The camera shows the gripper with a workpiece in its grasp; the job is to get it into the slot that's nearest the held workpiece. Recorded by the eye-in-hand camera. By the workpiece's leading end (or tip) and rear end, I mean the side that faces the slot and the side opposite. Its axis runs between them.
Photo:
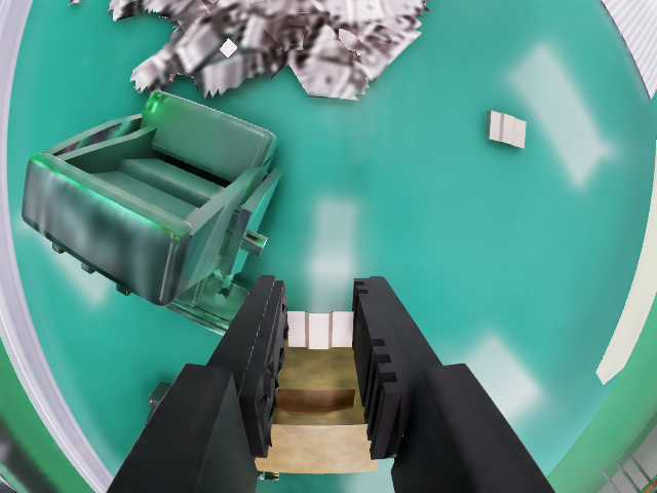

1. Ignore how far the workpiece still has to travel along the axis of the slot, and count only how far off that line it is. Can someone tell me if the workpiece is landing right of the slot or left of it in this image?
It's landing right of it.
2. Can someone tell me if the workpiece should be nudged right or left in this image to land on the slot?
It should be nudged left.
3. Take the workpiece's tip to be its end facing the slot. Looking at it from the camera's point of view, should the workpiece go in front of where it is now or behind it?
front
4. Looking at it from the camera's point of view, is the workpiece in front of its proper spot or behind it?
behind
